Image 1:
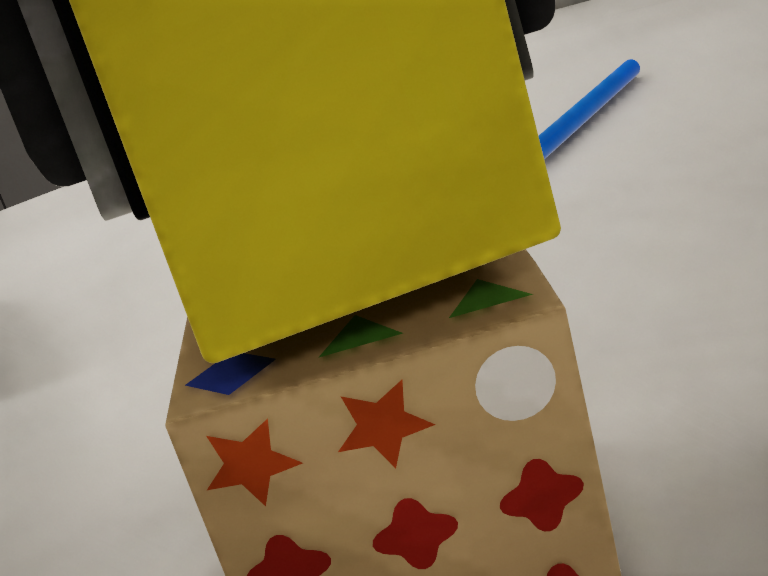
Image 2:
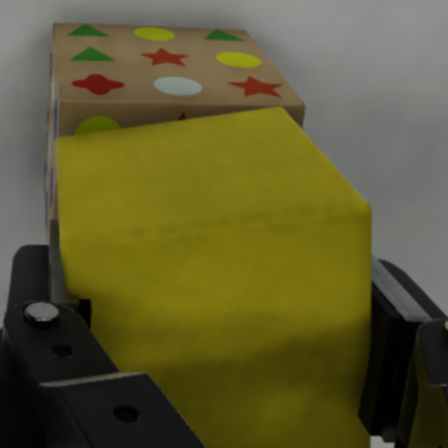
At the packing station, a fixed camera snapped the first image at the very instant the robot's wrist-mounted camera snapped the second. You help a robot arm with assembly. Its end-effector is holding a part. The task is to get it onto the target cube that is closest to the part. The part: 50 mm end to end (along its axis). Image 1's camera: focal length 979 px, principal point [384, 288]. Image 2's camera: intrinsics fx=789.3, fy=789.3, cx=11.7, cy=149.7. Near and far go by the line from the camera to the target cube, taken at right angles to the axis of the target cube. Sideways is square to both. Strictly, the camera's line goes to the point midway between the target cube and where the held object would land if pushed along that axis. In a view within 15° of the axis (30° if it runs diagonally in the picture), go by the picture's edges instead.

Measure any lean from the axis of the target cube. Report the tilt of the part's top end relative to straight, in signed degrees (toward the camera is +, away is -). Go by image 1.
-6°
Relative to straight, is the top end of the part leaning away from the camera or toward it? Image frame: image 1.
It leans 6 degrees away from the camera.
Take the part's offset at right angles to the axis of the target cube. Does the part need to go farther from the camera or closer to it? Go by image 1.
Farther from the camera, by 0.8 mm.
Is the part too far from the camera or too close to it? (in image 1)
Too close to the camera, by 0.8 mm.
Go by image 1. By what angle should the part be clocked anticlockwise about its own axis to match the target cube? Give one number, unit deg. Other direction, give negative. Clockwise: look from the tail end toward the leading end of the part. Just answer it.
-11
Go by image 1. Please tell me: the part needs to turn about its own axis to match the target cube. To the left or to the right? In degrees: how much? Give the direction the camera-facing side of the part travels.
11° left
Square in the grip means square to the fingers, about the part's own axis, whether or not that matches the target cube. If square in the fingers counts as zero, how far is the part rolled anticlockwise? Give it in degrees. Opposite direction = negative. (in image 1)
10
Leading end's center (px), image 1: [350, 263]
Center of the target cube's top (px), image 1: [351, 284]
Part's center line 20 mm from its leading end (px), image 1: [309, 135]
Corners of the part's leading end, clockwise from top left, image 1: [183, 283], [448, 190], [567, 236], [206, 369]
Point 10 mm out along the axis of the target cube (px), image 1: [334, 224]
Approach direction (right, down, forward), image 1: [0.24, 0.89, 0.38]
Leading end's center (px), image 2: [177, 221]
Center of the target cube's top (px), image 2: [171, 209]
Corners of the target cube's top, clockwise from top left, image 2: [60, 101], [310, 107], [268, 304], [49, 299]
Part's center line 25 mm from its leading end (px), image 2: [196, 278]
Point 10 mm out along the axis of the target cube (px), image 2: [179, 233]
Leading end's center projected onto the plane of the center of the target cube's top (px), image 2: [174, 212]
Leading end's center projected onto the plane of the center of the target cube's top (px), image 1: [356, 285]
